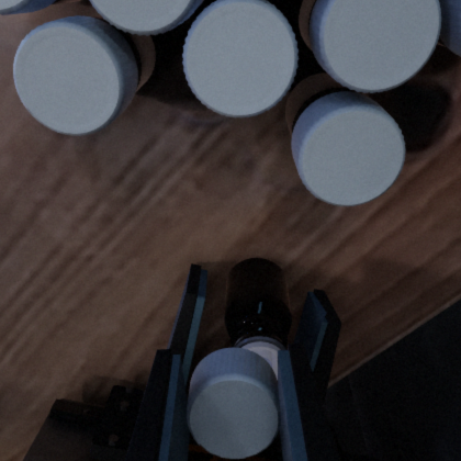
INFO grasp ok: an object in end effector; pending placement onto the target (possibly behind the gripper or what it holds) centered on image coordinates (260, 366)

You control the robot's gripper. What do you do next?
Swing the object's rear end 15° away from the camera, pivoting on its leading end. Shift the object 8 mm right. Then slide it straight on.
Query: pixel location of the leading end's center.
[234, 387]
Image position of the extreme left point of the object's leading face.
[190, 387]
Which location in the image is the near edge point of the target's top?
[260, 346]
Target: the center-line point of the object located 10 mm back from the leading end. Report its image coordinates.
[233, 407]
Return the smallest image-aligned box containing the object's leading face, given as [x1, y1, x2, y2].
[190, 347, 278, 426]
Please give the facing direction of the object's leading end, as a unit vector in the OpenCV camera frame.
[0.03, -0.21, 0.98]
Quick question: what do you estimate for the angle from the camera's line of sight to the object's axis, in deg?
32
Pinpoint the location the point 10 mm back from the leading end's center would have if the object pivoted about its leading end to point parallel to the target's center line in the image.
[233, 414]
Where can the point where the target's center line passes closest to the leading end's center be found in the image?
[261, 388]
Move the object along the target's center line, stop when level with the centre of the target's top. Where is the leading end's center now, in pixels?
[234, 365]
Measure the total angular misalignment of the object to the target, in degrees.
15
